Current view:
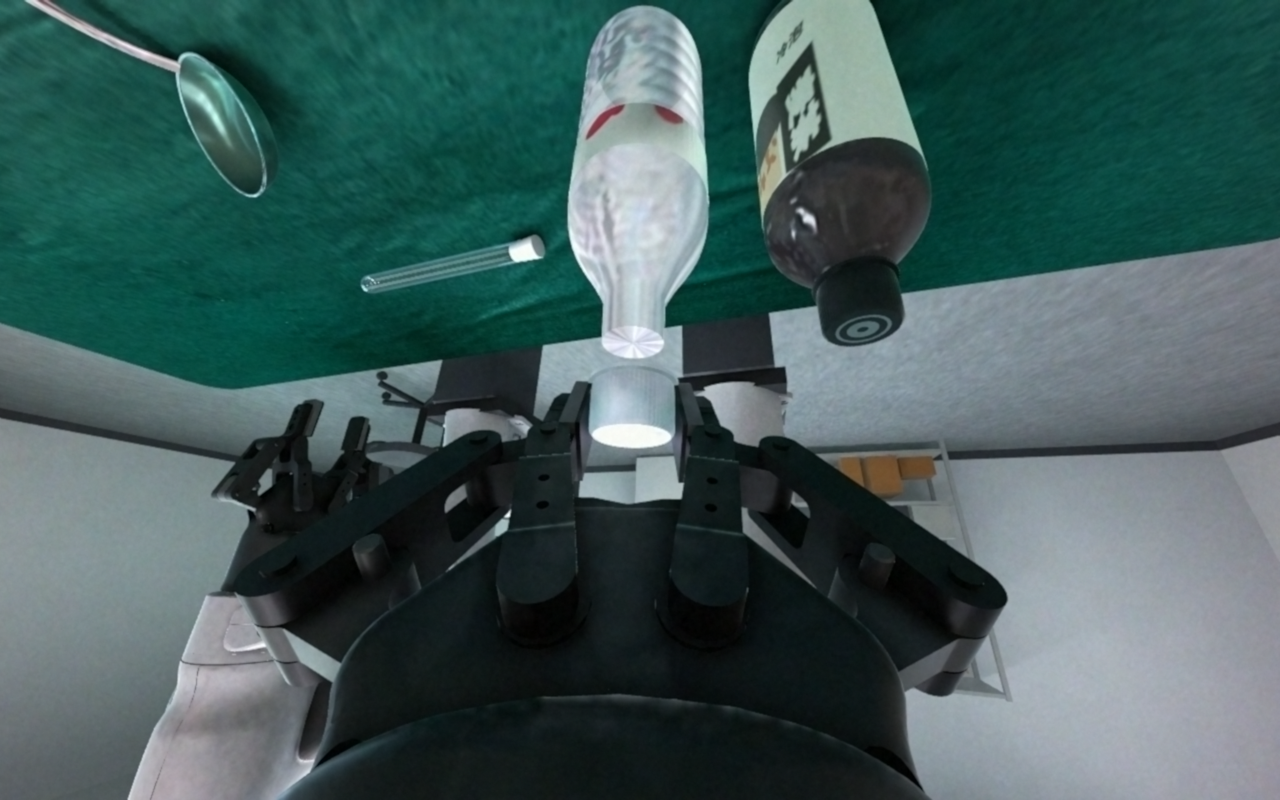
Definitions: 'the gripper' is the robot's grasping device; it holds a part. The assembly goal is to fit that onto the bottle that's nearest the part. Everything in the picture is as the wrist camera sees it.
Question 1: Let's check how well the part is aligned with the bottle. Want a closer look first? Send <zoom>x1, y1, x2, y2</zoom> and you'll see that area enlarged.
<zoom>490, 240, 720, 470</zoom>
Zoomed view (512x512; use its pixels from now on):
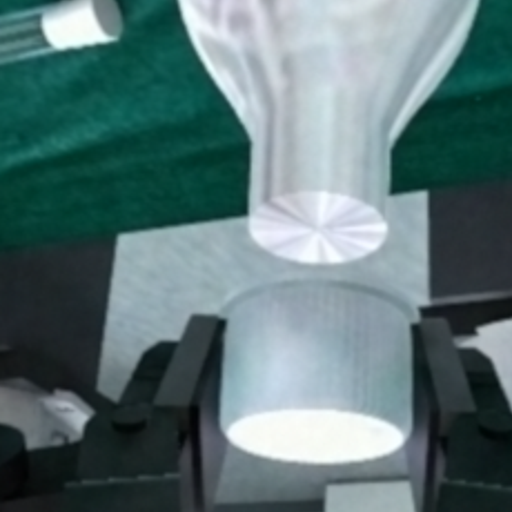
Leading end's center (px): [319, 317]
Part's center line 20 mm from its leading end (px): [315, 426]
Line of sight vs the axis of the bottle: 60°
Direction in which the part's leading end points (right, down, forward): [0.02, -0.92, 0.38]
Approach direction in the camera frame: [0.03, -0.93, 0.37]
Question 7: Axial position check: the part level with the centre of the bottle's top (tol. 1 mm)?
No
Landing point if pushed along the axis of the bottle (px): [323, 216]
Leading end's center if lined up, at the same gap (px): [313, 329]
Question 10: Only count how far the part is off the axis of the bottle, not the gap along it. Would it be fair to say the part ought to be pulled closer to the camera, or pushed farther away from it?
pushed
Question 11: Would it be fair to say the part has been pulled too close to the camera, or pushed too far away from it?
pulled
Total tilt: 1°
